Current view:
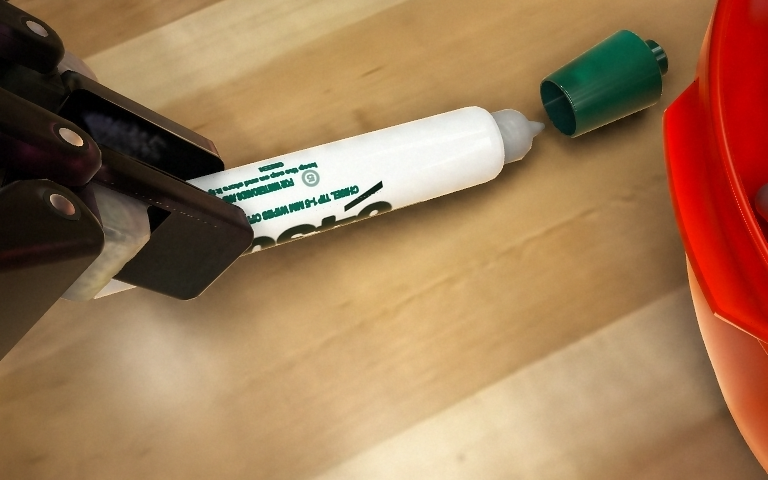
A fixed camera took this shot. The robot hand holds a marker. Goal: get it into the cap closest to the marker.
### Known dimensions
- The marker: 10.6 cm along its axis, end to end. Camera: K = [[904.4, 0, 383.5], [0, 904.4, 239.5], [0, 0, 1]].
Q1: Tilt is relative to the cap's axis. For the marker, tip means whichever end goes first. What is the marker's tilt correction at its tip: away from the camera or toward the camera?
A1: The tip needs 8.3° toward the camera.

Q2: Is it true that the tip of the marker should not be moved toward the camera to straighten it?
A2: No

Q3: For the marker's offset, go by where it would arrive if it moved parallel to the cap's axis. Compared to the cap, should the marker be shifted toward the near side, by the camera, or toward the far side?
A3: Toward the near side, 1.4 mm.

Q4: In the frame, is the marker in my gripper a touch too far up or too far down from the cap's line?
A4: down

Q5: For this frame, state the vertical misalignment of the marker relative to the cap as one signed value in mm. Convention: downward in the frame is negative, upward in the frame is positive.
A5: -2.0 mm

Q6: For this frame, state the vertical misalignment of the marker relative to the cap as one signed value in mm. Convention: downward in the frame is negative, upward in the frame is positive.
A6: -2.0 mm

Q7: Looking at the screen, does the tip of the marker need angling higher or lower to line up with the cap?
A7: Higher

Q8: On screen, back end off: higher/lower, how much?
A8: Higher, 10.4°
